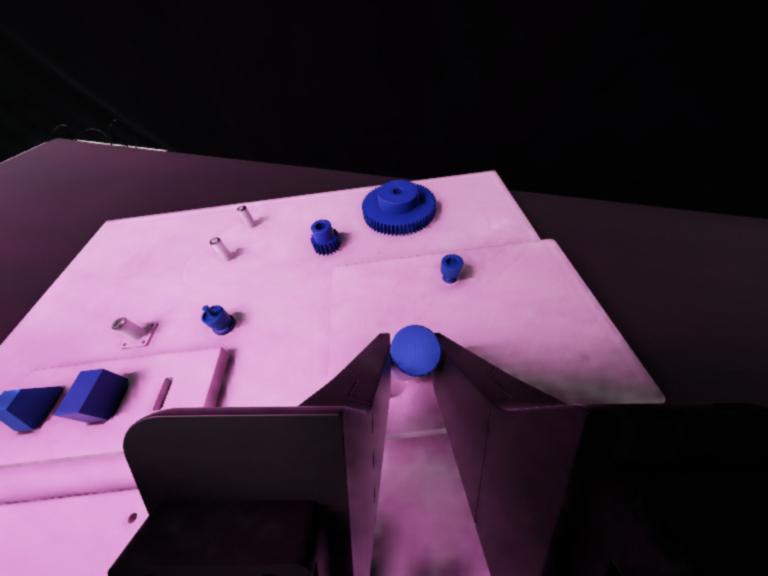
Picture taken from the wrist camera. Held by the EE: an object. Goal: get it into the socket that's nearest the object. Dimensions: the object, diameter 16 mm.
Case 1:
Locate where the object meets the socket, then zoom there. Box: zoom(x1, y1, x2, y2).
zoom(320, 240, 490, 410)
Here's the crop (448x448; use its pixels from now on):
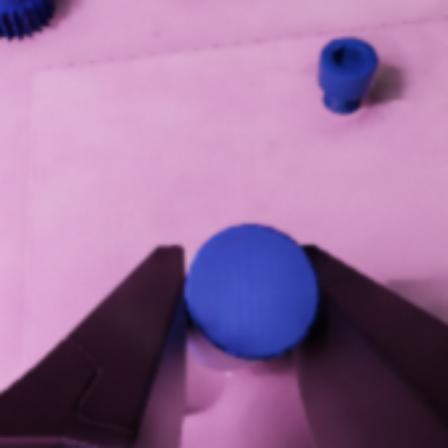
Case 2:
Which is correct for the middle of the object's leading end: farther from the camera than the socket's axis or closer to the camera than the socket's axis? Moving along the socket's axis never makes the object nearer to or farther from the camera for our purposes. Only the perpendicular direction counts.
Farther
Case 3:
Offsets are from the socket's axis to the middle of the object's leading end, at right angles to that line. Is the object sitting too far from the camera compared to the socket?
Yes
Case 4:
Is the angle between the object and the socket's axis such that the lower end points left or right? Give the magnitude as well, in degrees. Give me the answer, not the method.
Left, 3 degrees
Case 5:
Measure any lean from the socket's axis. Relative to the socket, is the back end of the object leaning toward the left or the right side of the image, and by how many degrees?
Toward the right side, 3 degrees
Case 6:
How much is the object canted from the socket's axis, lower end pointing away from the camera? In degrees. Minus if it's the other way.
17
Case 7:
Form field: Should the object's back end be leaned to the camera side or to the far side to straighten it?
The back end should be leaned 17° to the far side.
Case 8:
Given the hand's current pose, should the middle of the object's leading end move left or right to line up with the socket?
Left
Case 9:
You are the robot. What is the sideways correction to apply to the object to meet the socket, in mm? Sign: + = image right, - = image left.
-8.3 mm
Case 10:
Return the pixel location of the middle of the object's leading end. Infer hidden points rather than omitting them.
[223, 325]
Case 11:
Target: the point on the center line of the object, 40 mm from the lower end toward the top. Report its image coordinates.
[245, 298]
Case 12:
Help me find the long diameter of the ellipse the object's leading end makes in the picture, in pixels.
91 px
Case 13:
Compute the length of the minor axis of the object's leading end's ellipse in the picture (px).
86 px
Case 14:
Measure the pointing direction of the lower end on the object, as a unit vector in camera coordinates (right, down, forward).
[0.00, 0.35, 0.94]
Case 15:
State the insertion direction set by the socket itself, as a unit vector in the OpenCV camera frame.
[0.09, 0.60, 0.79]
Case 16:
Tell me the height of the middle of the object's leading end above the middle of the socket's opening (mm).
6.4 mm
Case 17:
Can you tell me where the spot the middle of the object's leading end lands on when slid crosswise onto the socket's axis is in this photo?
[181, 355]
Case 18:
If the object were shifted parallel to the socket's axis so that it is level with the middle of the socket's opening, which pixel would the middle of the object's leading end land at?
[224, 338]
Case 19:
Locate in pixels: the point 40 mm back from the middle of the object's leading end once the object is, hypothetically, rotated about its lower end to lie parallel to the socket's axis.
[216, 216]
